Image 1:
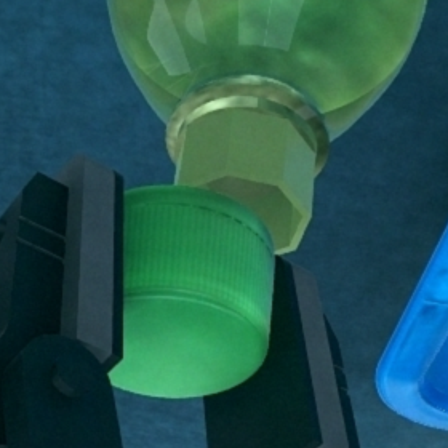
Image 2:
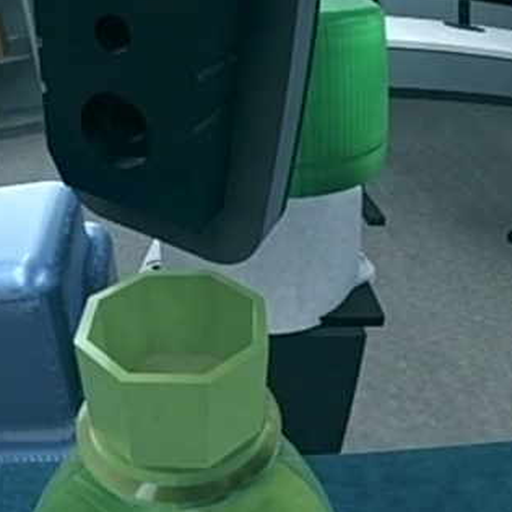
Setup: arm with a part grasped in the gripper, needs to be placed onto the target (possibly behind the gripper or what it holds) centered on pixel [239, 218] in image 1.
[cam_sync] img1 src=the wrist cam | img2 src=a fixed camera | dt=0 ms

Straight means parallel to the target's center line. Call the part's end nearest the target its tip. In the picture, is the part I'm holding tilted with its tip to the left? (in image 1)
Yes
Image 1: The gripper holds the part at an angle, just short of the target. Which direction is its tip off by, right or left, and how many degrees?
Left, 4 degrees
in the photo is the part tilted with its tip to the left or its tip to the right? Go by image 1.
left
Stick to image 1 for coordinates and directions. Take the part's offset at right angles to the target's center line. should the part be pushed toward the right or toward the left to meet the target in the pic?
toward the right
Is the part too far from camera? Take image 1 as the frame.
No
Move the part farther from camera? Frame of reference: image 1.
Yes
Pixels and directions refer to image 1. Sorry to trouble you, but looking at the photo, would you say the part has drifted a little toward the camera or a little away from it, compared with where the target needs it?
toward
